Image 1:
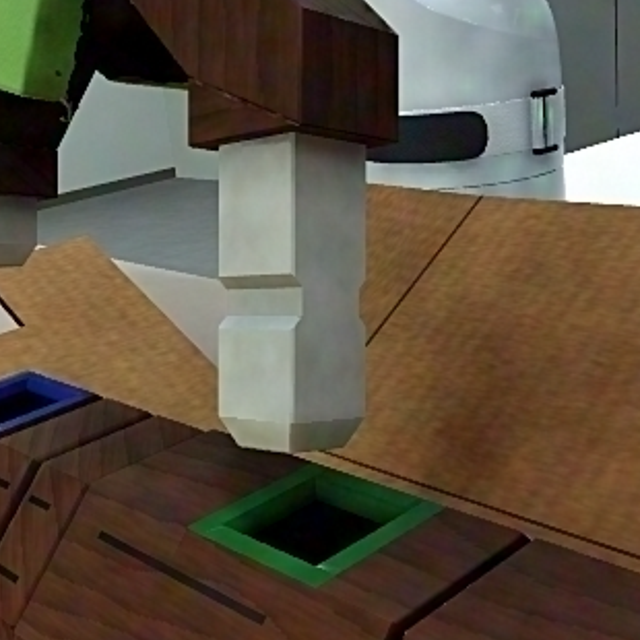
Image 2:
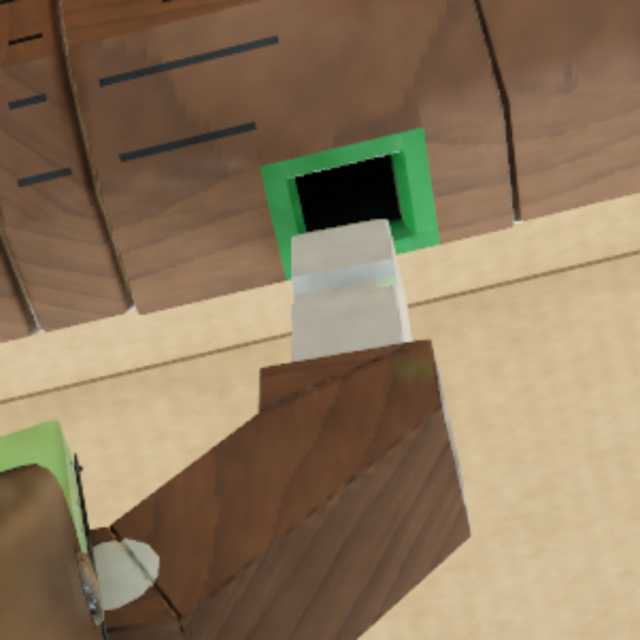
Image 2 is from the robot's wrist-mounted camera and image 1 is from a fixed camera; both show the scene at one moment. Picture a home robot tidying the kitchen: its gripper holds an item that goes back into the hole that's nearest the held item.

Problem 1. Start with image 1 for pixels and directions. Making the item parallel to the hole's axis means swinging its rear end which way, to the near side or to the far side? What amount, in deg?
Near side, 17°

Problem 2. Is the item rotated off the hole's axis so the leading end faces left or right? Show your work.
Leading end at (291, 447)
30 mm back along its center line: (292, 181)
If it were straight, that would be at (261, 184)
The difference has a component of 31.7 px right
At about 9.24 px/mm, that's 31.7 / 9.24 = 3.4 mm
Its rear end leans asin(3.4 / 30) = 7° that way, so its leading end points left
So: Left

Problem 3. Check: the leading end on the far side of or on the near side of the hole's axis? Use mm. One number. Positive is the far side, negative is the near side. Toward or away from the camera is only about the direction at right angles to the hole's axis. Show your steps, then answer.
Image 1: leading end at (291, 447), hole at (315, 517)
Image 2: leading end at (348, 255), hole at (352, 207)
Let g be the gap along the axis, d the offset away from image 1's camera, and s the offset to the right in image 1
s ≈ -1.7 mm
In image 1 it looks 8.0 mm out along the axis: 0.88 g + 0.47 d = 8.0
In image 2 it looks 5.6 mm out along the axis: 0.69 g - 0.53 d - 0.48 s = 5.6
Solving: g = 8.2 mm, d = 1.7 mm
So: 1.7
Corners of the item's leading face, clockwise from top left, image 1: (228, 446), (291, 440), (354, 447), (291, 455)
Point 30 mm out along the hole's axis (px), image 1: (286, 261)
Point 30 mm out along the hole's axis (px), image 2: (411, 381)
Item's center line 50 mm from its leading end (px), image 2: (367, 513)
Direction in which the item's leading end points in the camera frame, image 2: [0.10, -0.39, 0.91]
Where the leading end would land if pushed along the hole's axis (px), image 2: (334, 212)
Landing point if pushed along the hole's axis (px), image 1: (299, 511)

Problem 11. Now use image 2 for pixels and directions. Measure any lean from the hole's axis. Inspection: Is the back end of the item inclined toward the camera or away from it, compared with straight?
The back end is inclined 17° toward the camera.
